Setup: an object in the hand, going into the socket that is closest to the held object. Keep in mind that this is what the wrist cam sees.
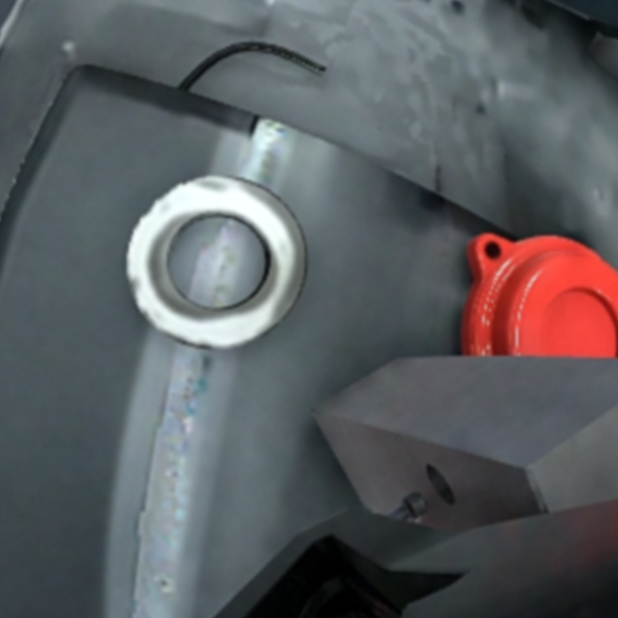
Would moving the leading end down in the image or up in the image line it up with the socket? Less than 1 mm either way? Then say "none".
none
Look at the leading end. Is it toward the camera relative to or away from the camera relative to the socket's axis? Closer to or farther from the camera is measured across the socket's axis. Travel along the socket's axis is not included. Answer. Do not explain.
Away
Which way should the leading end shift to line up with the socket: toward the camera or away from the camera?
Toward
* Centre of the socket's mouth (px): [440, 485]
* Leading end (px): [422, 500]
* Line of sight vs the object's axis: 75.5°
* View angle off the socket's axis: 72.9°
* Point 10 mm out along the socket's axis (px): [387, 520]
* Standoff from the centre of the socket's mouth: 2 mm
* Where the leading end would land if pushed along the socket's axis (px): [430, 495]
